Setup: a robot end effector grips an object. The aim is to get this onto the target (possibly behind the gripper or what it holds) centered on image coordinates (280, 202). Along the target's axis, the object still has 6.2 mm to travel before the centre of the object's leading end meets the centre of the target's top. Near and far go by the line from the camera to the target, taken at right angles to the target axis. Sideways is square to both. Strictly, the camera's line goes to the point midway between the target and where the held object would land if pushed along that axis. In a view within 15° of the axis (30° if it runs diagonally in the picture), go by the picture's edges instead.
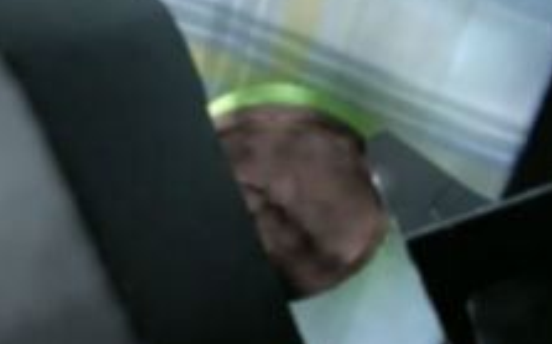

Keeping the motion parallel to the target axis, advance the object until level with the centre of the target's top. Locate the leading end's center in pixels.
(278, 183)

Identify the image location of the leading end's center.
(271, 199)

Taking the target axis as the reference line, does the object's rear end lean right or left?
Right

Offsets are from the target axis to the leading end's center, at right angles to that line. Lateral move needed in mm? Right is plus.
1.7 mm

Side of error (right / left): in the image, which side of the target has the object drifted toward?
Left

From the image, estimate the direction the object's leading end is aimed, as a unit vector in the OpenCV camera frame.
[-0.01, -0.53, 0.85]

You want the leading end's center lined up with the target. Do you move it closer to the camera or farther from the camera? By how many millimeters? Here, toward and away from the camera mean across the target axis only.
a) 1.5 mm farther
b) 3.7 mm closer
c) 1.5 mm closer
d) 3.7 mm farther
d

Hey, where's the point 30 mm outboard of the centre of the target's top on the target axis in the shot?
(242, 291)

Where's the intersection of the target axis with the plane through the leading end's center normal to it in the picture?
(273, 218)
